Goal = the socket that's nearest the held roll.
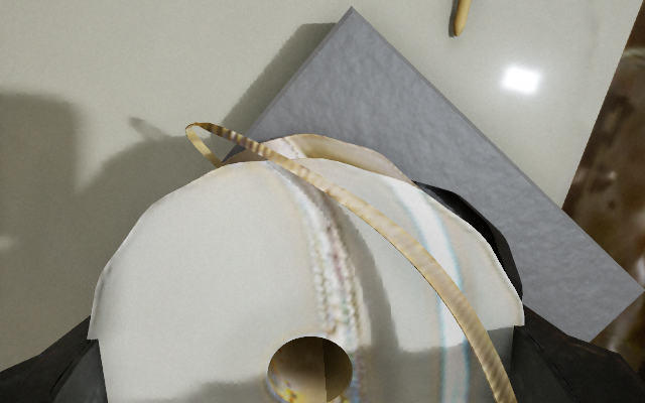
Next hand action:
Shift the held roll 0.0181 m to the right and 0.0181 m away from the viewer. Then guide it straight in.
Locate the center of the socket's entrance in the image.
(385,314)
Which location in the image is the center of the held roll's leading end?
(309,276)
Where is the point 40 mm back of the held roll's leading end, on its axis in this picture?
(312,363)
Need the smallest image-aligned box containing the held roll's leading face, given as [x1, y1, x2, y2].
[166, 134, 448, 398]
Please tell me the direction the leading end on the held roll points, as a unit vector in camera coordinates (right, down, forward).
[-0.04, -0.23, 0.97]
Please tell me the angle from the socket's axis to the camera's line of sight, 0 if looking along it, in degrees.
30°
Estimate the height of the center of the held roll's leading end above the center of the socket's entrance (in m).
0.0034 m
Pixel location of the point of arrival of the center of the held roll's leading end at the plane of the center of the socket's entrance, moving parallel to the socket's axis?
(309,271)
